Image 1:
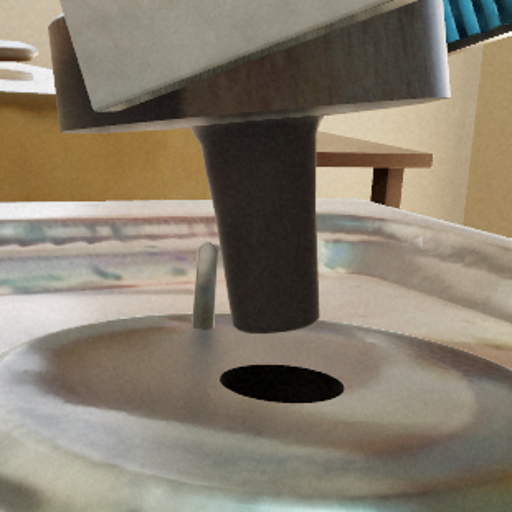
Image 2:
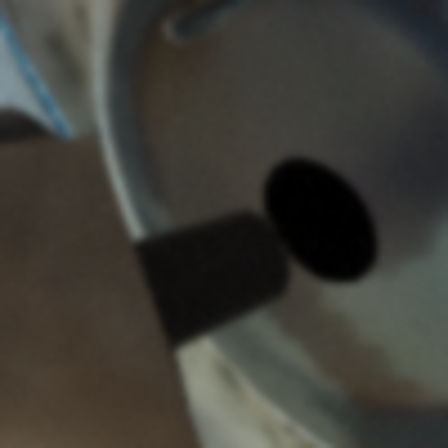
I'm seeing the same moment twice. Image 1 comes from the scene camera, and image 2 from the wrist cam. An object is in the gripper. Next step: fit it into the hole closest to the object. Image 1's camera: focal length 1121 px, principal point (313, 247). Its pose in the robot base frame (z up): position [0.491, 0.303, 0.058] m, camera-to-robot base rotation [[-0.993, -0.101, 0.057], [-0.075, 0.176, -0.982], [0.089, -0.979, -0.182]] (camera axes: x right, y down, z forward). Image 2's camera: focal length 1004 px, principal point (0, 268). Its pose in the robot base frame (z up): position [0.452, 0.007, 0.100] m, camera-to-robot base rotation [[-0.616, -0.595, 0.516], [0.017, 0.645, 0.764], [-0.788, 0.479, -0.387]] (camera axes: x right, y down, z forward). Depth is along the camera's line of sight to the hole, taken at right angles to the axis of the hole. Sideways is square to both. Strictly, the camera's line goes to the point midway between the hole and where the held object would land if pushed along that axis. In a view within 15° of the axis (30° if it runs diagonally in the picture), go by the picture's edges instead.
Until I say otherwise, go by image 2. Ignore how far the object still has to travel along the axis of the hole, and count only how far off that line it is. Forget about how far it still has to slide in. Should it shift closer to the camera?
Yes
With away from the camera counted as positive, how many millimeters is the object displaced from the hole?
2.1 mm
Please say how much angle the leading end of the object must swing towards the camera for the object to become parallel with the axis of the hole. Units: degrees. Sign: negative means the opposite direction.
-1.2
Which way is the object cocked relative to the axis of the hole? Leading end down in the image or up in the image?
Down
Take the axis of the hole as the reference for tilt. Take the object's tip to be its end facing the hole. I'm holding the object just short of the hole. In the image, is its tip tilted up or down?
Down
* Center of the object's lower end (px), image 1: (276, 325)
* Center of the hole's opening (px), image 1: (282, 383)
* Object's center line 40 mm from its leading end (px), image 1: (254, 85)
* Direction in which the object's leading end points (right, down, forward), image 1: [0.09, 0.99, 0.11]
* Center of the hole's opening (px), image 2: (317, 221)
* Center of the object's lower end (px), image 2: (260, 254)
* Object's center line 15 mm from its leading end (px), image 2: (177, 287)
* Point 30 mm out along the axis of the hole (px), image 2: (174, 320)
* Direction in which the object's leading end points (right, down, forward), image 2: [0.89, -0.32, 0.33]
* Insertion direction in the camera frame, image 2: [0.79, -0.48, 0.39]
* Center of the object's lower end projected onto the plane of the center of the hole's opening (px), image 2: (307, 222)
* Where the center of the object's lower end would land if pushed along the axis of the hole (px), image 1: (271, 384)
